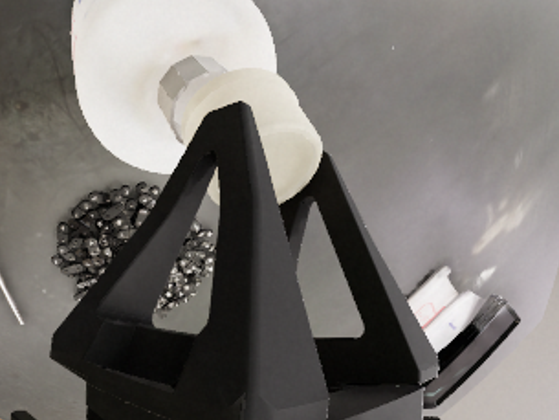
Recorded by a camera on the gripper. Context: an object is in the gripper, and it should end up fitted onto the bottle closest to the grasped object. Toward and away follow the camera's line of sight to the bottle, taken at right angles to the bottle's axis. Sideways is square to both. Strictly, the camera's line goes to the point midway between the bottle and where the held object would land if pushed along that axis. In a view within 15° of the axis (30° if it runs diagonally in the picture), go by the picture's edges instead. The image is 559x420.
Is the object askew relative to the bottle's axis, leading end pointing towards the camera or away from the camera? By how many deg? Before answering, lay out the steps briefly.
If it were straight, the object would be seen about 34° from end-on
It's seen about 44° from end-on
Its rear end leans 44 - 34 = 10° away from the camera, so its leading end points towards the camera
Answer: 10° towards

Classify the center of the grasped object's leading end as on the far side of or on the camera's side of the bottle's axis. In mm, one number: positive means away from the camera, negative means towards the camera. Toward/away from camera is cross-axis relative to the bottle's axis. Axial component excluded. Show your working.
Leading end at (238, 118), bottle at (212, 113)
Gap along the axis ≈ 16.6 mm
Pushed straight on, it lands at (220, 100)
Its miss has a component of 4.2 px towards the camera
Scale that way ≈ 2.39 px/mm
Offset = 4.2 / 2.39 = 1.8 mm
Answer: -1.8

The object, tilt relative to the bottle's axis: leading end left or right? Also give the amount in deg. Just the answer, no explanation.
11° right

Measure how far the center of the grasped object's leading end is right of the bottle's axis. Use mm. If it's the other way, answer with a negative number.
5.5
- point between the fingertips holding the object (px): (273, 134)
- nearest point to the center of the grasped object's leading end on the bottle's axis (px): (229, 133)
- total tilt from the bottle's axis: 15°
